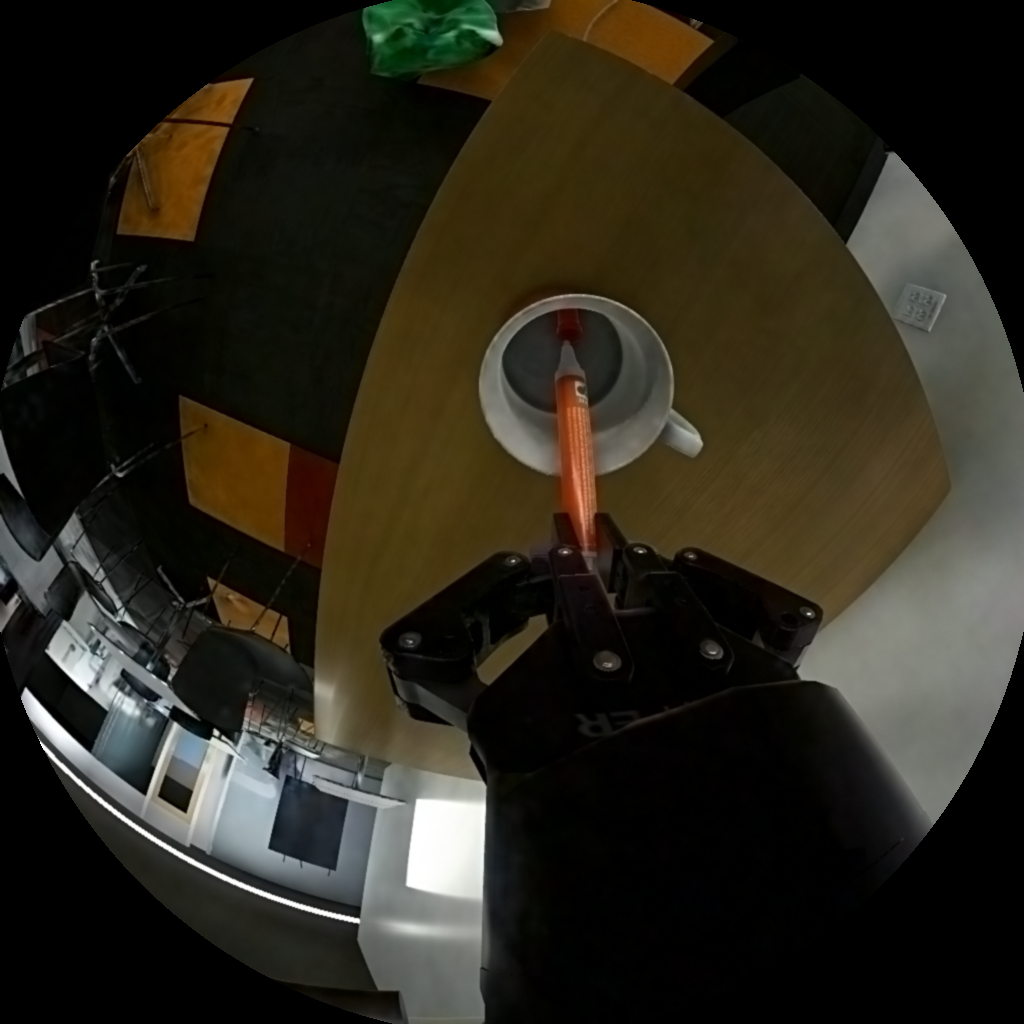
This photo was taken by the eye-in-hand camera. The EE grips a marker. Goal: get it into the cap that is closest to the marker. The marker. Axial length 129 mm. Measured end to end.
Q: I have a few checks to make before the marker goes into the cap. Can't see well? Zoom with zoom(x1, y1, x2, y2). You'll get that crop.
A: zoom(510, 300, 610, 400)
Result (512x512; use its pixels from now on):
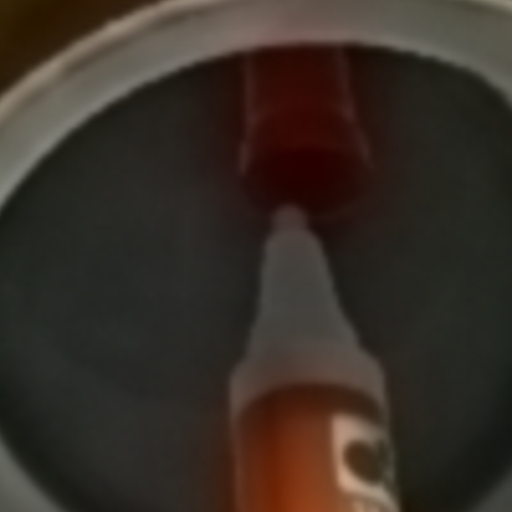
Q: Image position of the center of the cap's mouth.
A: (307, 181)
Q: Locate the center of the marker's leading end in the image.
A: (288, 211)
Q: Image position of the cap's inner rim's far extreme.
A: (310, 215)
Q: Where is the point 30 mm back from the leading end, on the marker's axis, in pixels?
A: (310, 423)
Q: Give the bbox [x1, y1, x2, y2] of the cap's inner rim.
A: [252, 146, 361, 215]
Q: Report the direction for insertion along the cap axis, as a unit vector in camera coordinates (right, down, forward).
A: [0.01, -0.97, 0.22]
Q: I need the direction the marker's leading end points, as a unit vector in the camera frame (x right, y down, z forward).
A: [0.00, -0.97, 0.24]
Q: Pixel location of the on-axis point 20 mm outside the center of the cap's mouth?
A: (320, 314)
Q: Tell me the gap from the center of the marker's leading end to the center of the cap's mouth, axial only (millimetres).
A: 6.2 mm
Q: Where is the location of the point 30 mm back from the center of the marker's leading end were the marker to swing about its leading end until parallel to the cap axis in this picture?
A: (307, 425)
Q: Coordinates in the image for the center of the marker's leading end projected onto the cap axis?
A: (311, 221)
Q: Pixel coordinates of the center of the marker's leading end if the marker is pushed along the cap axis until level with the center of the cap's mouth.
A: (284, 172)
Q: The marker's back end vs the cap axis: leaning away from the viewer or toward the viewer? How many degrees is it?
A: Toward, 0.7 deg
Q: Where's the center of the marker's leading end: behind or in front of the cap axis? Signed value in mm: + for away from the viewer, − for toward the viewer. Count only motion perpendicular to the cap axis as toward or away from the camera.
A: -2.0
